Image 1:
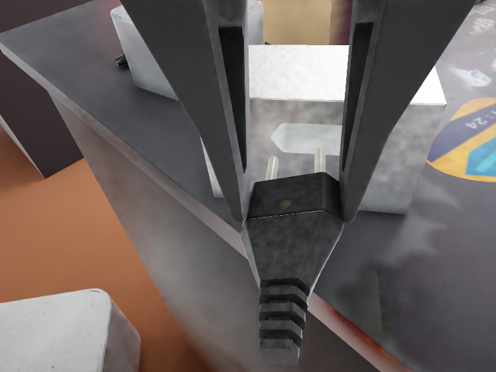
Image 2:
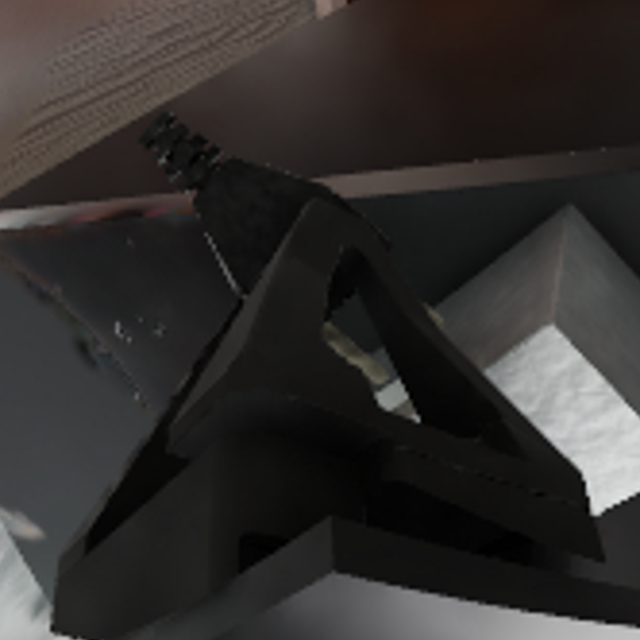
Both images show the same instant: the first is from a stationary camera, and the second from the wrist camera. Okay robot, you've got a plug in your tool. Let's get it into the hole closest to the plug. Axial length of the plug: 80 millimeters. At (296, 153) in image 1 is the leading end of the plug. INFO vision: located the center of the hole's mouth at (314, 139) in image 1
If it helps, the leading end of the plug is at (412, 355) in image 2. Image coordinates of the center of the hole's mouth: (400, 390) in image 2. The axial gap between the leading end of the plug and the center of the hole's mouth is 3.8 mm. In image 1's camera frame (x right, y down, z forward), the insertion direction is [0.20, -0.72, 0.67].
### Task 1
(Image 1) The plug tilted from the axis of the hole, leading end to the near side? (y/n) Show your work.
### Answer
Leading end at (296, 153)
50 mm back along its center line: (287, 254)
If it were straight, that would be at (279, 259)
The difference has a component of 4.9 px to the near side
At about 1.77 px/mm, that's 4.9 / 1.77 = 2.8 mm
Its tail end leans asin(2.8 / 50) = 3° that way, so its leading end points to the far side
=> No
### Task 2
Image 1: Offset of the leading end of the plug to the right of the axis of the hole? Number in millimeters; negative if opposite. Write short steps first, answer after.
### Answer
Leading end at (296, 153), hole at (314, 139)
Gap along the axis ≈ 3.8 mm
Pushed straight in, it lands at (297, 147)
Its miss has a component of 15.3 px left
Scale that way ≈ 2.5 px/mm
Offset = 15.3 / 2.5 = 6.1 mm
=> -6.1
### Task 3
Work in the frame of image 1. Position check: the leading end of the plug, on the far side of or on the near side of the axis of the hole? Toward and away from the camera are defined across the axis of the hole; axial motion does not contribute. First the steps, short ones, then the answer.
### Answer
Image 1: leading end at (296, 153), hole at (314, 139)
Image 2: leading end at (412, 355), hole at (400, 390)
Let g be the gap along the axis, d the offset away from image 1's camera, and s the offset to the right in image 1
s ≈ -6.1 mm
In image 1 it looks 6.1 mm out along the axis: 0.63 g + 0.78 d + 0.03 s = 6.1
In image 2 it looks 3.6 mm out along the axis: 0.96 g + 0.21 d + 0.18 s = 3.6
Solving: g = 3.8 mm, d = 5.0 mm
=> Far side
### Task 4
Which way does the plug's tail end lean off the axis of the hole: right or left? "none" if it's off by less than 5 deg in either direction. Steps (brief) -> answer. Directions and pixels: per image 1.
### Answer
Leading end at (296, 153)
50 mm back along its center line: (287, 254)
If it were straight, that would be at (279, 259)
The difference has a component of 7.3 px right
At about 3.28 px/mm, that's 7.3 / 3.28 = 2.2 mm
Its tail end leans asin(2.2 / 50) = 3° that way, so its leading end points left
=> none
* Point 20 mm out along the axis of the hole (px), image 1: (310, 174)
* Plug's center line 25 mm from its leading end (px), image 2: (333, 286)
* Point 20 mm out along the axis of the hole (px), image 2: (340, 331)
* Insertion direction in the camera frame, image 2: [0.70, 0.71, 0.03]
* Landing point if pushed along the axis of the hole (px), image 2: (423, 366)
